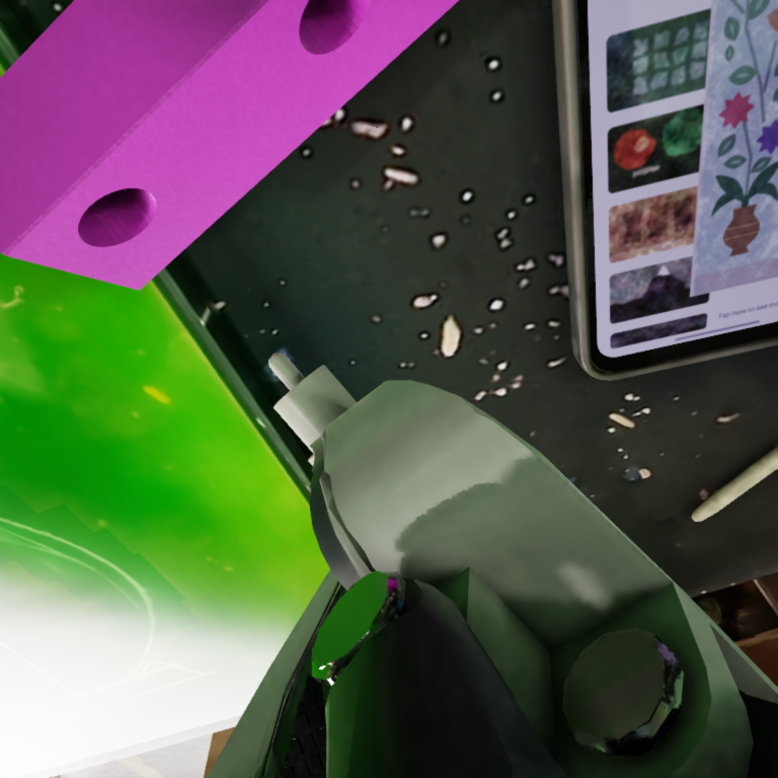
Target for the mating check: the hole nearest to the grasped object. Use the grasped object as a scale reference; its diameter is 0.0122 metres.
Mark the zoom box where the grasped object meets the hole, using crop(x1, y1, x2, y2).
crop(10, 70, 430, 490)
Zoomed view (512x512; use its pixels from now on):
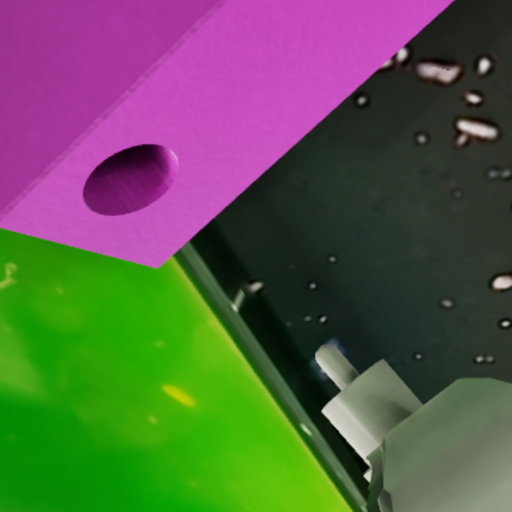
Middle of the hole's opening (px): (132, 181)
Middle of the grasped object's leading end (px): (319, 347)
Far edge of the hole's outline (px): (151, 203)
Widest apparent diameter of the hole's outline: 102 px
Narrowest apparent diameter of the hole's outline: 61 px
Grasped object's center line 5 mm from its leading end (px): (346, 378)
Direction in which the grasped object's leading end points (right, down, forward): [-0.65, -0.76, -0.04]
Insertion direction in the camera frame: [-0.60, -0.79, 0.11]
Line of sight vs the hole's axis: 56°
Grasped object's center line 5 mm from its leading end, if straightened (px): (343, 379)
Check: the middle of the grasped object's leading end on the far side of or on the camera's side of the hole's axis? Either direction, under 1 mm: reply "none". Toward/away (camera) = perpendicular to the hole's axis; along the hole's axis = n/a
Camera's side
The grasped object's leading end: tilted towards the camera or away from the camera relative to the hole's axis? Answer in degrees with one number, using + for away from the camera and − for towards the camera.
-8
